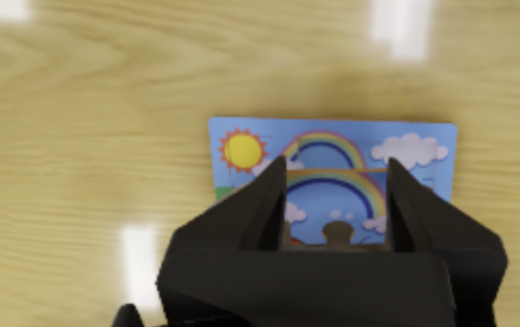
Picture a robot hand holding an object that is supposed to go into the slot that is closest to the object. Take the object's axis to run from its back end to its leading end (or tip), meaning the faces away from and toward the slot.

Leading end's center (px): [338, 241]
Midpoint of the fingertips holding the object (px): [336, 168]
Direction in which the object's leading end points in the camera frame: [0.02, 0.77, 0.64]
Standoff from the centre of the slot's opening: 0.002 m
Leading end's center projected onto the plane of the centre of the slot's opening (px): [338, 245]
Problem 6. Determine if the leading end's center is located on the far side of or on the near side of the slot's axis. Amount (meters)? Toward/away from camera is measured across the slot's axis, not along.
0.002 m to the far side
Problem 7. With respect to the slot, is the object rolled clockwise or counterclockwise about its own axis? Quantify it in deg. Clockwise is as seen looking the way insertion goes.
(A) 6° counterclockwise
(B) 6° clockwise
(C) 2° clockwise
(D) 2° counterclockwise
A
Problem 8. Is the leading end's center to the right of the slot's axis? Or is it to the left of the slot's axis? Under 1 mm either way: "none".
Right
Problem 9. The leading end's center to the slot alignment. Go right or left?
Left
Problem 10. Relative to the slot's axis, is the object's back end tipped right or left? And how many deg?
1° left
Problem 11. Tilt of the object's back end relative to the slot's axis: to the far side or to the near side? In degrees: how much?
1° to the near side
